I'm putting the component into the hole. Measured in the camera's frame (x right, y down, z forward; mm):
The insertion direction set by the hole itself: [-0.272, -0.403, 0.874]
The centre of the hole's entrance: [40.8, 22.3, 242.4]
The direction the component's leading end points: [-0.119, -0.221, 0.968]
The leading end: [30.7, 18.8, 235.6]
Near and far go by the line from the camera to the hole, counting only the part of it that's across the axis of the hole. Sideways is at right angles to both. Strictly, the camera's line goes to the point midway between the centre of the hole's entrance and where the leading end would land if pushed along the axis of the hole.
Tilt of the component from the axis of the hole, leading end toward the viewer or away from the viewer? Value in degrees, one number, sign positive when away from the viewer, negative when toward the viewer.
15

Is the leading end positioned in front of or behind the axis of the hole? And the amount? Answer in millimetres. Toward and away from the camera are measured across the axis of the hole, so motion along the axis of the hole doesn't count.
In front, 11 mm

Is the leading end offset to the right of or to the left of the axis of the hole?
Left
